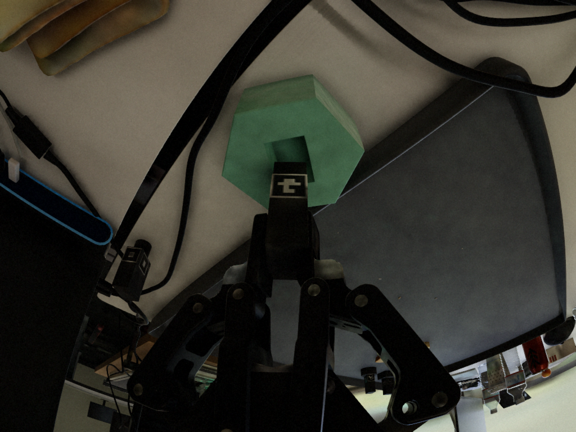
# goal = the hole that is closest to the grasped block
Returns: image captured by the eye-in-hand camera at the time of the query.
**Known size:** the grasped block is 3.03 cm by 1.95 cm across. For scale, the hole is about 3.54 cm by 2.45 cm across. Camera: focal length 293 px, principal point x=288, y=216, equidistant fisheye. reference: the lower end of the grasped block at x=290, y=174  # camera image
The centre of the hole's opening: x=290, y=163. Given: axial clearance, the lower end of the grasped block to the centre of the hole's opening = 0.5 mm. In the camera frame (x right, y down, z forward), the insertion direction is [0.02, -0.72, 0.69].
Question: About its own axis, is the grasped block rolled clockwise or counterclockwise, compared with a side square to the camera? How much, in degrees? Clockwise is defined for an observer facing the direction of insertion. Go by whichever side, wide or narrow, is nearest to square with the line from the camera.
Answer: Counterclockwise, 1°
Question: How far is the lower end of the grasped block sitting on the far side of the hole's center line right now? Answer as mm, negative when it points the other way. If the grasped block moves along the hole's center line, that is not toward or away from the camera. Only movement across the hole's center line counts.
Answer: 8.3
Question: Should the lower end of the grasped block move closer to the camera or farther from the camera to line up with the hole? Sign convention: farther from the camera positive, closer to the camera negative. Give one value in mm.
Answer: -8.3
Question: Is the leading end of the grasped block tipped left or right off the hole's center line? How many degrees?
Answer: 0°
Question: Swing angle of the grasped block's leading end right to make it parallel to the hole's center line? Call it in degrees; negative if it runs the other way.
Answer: 0
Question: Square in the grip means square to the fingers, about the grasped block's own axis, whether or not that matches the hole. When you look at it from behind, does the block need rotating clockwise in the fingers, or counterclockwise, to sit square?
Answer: counterclockwise
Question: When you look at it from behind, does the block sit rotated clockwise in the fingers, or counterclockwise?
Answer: clockwise
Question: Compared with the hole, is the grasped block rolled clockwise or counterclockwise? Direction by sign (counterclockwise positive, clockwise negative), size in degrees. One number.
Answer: -14
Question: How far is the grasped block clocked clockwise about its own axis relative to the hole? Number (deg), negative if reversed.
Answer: 14
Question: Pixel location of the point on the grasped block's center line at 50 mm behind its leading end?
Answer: x=287, y=235
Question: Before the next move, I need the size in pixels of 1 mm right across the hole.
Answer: 1.6
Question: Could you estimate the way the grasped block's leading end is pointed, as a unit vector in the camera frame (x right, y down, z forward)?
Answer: [0.03, -0.72, 0.69]
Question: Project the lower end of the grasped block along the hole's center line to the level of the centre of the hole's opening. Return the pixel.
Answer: x=290, y=174
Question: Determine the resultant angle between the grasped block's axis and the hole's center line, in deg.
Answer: 0°
